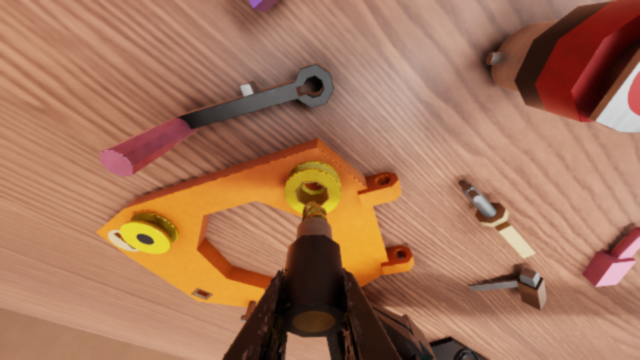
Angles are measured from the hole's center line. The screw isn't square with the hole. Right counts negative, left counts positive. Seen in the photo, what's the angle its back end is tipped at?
-3°
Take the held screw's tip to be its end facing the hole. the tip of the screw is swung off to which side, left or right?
left
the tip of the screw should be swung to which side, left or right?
right
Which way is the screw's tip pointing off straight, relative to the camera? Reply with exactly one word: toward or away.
away
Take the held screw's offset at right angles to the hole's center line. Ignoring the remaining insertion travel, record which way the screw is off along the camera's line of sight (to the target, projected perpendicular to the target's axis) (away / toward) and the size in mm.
Toward, 2.4 mm
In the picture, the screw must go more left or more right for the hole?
More left
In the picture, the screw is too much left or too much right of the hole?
Too much right
